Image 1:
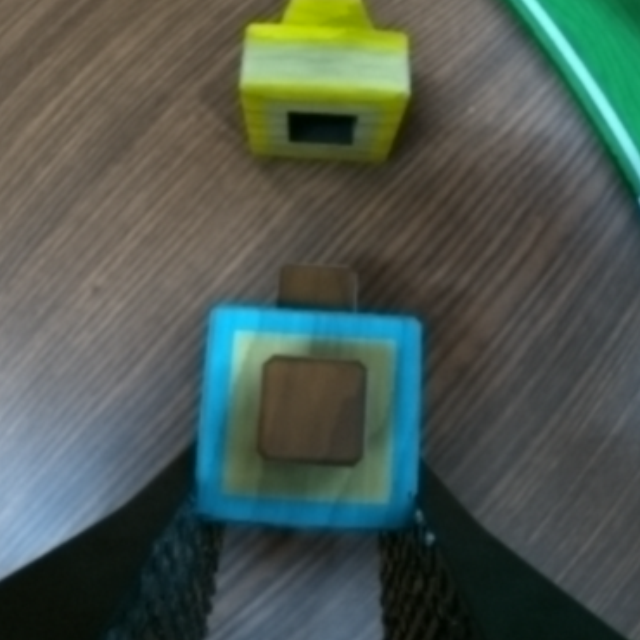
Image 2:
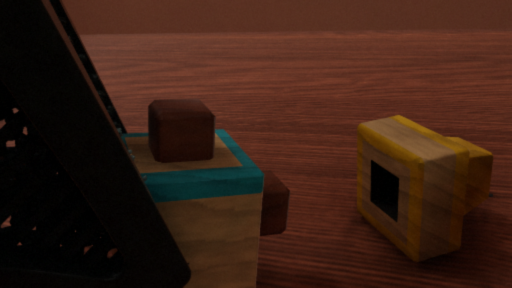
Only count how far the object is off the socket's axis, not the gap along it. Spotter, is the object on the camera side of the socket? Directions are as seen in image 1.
Yes
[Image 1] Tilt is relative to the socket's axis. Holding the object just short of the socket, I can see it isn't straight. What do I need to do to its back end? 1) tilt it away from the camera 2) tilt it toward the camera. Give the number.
1
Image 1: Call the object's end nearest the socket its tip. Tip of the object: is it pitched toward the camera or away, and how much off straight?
Away, 9°
